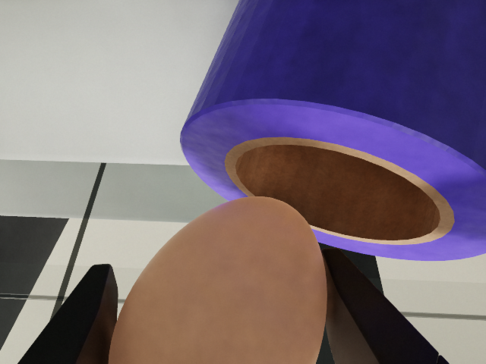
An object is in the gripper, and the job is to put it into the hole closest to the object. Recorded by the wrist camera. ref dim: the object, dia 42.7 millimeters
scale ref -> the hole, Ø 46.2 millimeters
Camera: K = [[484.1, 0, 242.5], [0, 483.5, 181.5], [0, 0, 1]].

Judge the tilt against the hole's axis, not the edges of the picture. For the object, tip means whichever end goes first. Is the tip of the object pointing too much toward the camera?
Yes
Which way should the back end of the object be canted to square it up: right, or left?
It should be canted right.
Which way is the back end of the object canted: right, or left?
It's canted left.
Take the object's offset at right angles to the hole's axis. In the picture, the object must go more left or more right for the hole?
More right
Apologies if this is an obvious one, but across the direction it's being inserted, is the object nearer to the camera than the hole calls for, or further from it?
further
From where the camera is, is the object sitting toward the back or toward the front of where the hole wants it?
back
